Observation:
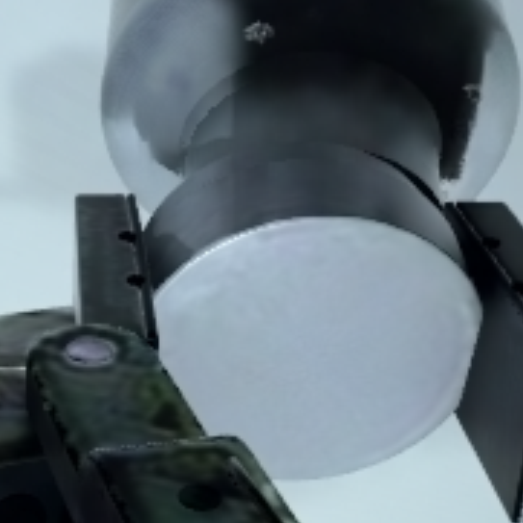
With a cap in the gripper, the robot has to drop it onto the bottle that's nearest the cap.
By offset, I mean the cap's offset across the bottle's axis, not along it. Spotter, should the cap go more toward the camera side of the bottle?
No
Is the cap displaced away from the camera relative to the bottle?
No
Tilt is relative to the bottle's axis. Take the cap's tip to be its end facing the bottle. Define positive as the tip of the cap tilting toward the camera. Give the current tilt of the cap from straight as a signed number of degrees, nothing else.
-8
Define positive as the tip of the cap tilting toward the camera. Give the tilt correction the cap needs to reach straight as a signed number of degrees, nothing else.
8
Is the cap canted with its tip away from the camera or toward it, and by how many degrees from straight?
Tip away from the camera, 8°
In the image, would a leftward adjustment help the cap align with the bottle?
No
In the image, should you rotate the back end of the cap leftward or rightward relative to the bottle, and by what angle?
Leftward, 6°
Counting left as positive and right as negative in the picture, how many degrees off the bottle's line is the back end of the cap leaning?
-6°
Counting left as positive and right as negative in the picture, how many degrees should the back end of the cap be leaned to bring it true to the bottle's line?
6°
